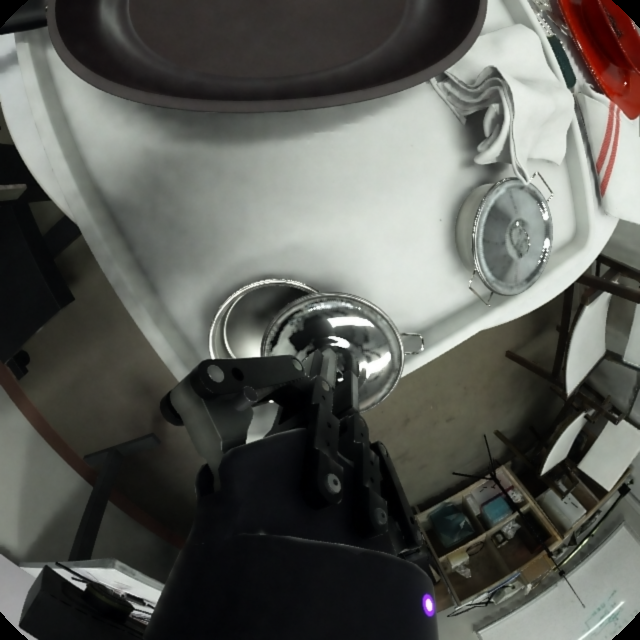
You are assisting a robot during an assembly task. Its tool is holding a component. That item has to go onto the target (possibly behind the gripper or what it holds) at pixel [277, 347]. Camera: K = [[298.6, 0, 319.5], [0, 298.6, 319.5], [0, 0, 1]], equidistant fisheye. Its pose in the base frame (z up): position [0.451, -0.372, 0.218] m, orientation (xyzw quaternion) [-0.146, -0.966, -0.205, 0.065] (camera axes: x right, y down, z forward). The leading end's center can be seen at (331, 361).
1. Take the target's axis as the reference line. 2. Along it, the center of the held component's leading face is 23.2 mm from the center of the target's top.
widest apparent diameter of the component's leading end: 144 px
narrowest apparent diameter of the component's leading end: 125 px
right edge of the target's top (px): (344, 328)
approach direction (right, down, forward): [-0.18, -0.38, 0.91]
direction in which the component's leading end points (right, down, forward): [0.08, -0.37, 0.92]
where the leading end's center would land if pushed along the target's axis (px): (324, 345)
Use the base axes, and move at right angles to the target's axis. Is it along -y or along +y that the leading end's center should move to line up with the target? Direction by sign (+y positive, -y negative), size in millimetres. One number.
-10.3
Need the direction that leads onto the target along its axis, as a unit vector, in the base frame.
[0.00, 0.00, -1.00]
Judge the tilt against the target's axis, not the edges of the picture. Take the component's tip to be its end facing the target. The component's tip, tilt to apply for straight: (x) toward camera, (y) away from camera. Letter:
x
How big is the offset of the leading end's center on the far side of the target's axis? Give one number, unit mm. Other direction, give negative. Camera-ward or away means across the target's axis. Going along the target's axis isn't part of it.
8.8
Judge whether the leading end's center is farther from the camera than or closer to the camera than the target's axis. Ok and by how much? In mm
8.8 mm farther
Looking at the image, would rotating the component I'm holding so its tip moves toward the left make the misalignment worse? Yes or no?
No
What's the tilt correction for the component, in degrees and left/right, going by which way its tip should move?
15.0° left
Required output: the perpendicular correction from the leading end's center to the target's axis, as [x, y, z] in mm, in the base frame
[32.3, -10.3, 0.0]
